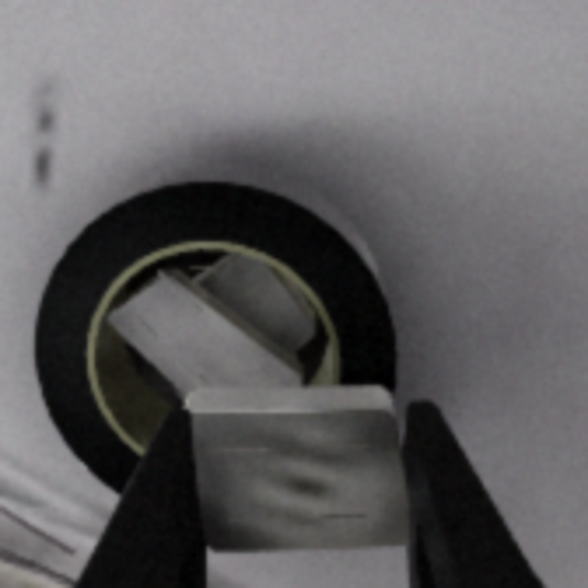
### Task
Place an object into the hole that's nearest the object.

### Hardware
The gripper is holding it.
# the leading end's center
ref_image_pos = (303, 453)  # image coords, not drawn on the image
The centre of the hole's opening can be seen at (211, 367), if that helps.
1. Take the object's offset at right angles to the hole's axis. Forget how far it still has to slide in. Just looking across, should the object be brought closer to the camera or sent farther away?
closer
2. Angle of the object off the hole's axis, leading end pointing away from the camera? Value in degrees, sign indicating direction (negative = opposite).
+1
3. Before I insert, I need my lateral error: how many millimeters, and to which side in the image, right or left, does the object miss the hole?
14.9 mm, right
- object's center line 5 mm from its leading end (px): (303, 470)
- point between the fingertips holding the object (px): (301, 432)
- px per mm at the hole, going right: 6.5
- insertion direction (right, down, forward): [-0.01, -0.23, 0.97]
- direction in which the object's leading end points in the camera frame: [-0.03, -0.22, 0.97]
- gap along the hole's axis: 19.5 mm
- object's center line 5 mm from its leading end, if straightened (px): (302, 471)
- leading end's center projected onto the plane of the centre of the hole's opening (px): (304, 397)
